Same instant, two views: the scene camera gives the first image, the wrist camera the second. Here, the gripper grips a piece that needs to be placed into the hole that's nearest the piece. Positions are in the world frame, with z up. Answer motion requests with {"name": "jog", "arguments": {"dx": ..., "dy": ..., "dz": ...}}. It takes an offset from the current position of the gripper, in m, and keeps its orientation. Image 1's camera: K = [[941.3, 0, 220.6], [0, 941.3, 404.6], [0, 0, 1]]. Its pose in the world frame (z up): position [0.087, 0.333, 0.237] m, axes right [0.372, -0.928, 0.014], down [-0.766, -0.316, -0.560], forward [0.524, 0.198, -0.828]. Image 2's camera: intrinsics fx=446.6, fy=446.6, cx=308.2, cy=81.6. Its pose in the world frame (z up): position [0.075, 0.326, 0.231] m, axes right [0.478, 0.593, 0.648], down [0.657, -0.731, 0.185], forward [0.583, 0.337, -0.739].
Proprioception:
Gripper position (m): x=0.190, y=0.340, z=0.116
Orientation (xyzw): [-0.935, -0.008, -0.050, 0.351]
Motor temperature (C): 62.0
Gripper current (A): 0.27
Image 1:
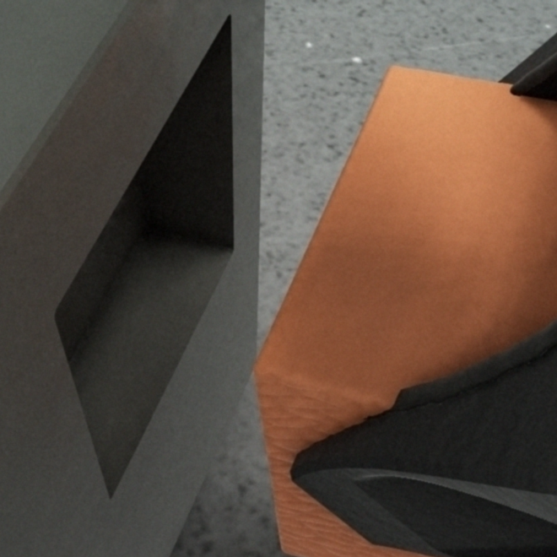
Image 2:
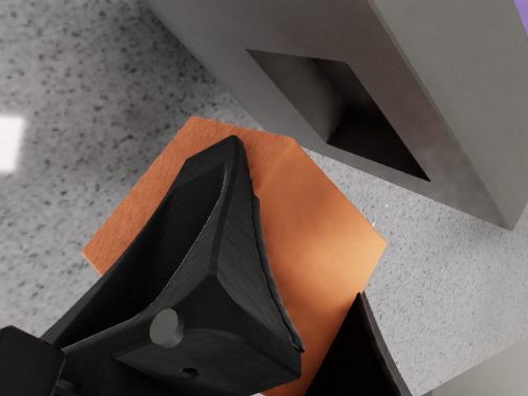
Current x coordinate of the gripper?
0.190 m
